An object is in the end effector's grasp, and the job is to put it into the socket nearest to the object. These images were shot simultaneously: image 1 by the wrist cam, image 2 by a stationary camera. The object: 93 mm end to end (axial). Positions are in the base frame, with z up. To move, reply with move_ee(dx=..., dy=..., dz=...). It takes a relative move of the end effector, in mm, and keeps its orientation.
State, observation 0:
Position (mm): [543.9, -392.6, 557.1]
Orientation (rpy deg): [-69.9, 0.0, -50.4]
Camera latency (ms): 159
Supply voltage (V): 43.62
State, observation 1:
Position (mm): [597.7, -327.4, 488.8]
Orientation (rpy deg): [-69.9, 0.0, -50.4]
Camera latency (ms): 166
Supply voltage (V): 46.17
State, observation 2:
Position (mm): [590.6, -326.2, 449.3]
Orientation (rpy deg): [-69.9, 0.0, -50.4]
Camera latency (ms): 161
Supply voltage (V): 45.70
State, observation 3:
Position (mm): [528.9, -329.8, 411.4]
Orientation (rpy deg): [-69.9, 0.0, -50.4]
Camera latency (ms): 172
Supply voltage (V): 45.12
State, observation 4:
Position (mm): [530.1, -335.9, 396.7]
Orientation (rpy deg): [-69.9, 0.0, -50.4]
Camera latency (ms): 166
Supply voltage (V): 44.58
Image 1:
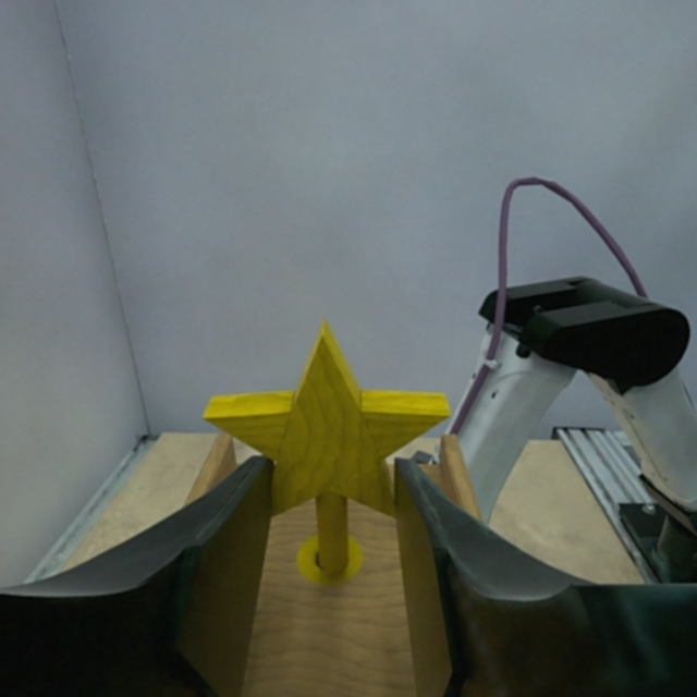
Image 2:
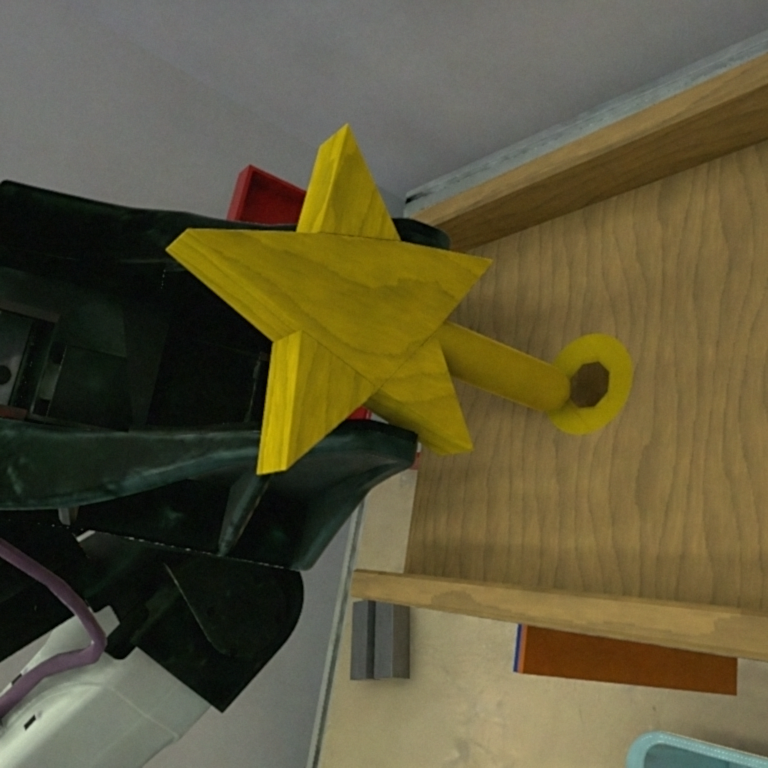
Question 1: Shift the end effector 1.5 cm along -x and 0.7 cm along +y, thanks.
move_ee(dx=-15.0, dy=7.0, dz=0.0)
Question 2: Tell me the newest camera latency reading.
166 ms
